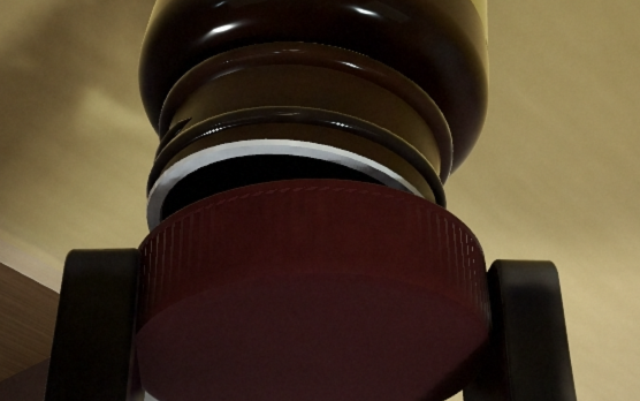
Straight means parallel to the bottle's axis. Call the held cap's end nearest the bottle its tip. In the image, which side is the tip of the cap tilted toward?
Left

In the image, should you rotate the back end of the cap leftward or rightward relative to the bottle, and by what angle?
Leftward, 7°

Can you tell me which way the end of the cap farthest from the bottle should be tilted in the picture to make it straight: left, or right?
Left

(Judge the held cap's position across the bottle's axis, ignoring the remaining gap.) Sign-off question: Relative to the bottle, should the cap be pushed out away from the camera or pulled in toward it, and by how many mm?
In toward the camera, 1.7 mm

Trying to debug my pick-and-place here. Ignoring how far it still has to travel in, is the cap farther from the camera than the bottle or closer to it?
Farther

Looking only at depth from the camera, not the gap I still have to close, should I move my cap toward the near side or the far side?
Toward the near side.

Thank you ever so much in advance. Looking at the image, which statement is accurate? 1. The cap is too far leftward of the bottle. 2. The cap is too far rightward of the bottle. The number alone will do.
2

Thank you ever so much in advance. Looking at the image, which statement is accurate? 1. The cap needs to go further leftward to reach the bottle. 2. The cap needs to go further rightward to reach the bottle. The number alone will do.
1

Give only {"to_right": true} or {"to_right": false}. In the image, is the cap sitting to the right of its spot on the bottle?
{"to_right": true}
